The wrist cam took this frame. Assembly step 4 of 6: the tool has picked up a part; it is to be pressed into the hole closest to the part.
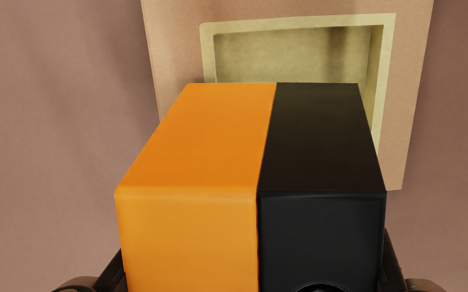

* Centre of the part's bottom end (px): (273, 163)
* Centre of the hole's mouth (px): (298, 105)
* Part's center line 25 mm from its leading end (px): (268, 197)
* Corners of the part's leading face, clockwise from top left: (187, 79), (357, 82), (350, 238), (198, 236)
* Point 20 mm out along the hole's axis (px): (305, 135)
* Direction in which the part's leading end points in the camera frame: [0.01, -0.34, 0.94]
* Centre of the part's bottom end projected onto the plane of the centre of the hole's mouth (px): (268, 134)
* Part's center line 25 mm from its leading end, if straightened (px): (281, 210)
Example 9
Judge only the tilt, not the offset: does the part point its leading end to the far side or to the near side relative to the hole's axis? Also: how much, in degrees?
Far side, 14.8 degrees
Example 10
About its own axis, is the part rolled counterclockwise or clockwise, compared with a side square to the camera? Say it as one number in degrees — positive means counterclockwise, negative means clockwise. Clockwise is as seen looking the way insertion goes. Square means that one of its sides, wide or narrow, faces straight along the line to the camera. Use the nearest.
+7.7
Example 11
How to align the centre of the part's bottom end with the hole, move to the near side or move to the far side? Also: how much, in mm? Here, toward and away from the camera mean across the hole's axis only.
Near side, 12 mm
